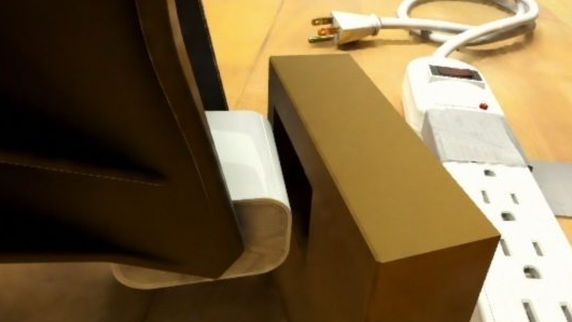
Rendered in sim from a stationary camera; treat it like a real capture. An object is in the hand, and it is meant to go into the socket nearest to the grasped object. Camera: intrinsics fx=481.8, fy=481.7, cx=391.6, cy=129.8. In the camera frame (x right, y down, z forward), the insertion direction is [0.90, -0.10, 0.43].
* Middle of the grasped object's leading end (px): (279, 184)
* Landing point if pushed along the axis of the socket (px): (287, 183)
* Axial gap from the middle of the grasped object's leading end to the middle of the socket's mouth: 2.1 mm
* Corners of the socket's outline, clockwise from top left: (273, 104), (312, 187), (305, 267), (271, 175)
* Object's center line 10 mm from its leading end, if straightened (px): (245, 189)

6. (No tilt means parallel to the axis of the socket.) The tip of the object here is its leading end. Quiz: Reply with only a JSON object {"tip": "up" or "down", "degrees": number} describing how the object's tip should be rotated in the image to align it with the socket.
{"tip": "up", "degrees": 4}

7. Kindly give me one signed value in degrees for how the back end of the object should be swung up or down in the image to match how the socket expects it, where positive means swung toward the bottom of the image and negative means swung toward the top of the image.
+4°

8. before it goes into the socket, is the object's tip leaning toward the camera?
yes
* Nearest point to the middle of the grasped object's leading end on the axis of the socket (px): (281, 181)
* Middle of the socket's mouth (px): (288, 180)
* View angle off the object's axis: 82°

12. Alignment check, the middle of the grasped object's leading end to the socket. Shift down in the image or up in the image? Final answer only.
Up

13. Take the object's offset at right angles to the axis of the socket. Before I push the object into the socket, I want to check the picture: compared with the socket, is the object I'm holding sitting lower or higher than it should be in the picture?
lower
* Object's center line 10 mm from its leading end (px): (244, 187)
